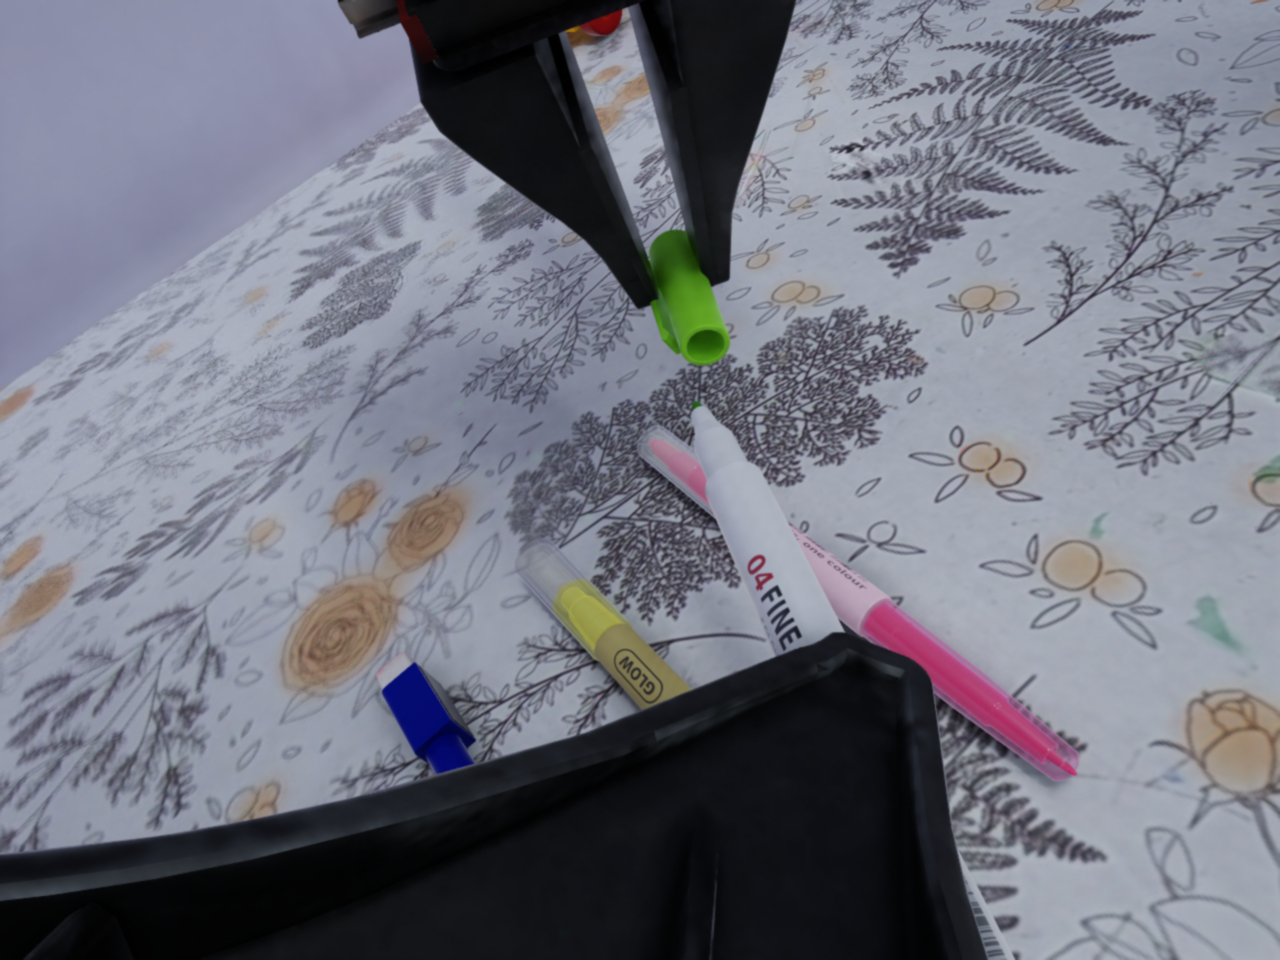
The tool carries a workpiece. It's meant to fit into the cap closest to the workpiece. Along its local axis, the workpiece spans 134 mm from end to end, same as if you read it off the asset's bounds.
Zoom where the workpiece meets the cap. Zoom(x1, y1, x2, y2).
zoom(450, 260, 790, 600)
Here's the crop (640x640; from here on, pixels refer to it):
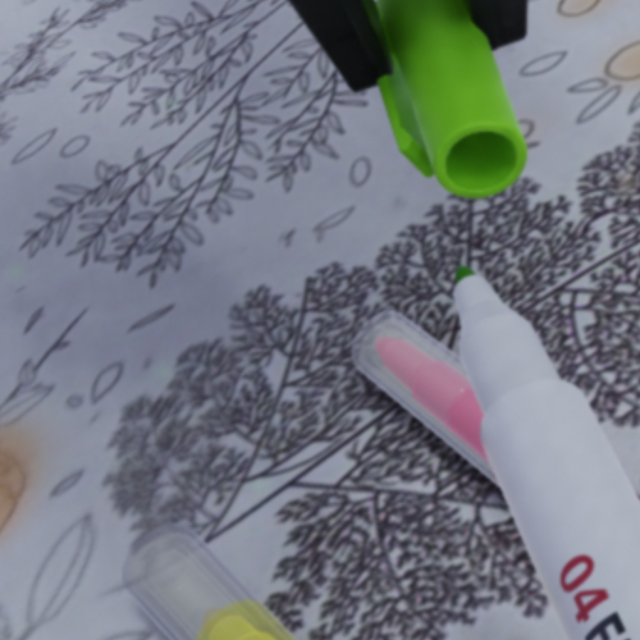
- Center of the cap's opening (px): (480, 161)
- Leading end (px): (460, 267)
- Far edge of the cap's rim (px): (489, 188)
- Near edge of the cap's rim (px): (472, 133)
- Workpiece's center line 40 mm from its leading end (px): (595, 551)
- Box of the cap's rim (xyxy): [445, 131, 516, 190]
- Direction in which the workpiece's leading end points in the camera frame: [-0.23, -0.66, 0.72]
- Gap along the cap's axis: 0.0263 m
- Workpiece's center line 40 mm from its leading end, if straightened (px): (551, 570)
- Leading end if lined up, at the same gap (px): (530, 307)
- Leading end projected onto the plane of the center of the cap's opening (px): (416, 121)
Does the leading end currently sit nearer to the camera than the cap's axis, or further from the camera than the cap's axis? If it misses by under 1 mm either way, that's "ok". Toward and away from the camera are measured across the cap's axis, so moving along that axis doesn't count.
Nearer
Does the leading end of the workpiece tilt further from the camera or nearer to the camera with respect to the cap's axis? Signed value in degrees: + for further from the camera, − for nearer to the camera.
1
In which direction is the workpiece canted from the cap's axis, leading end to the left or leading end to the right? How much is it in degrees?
Left, 6°
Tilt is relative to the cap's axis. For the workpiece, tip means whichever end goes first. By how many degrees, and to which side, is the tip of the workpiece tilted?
6° to the left
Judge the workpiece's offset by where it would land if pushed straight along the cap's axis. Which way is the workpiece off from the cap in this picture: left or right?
left
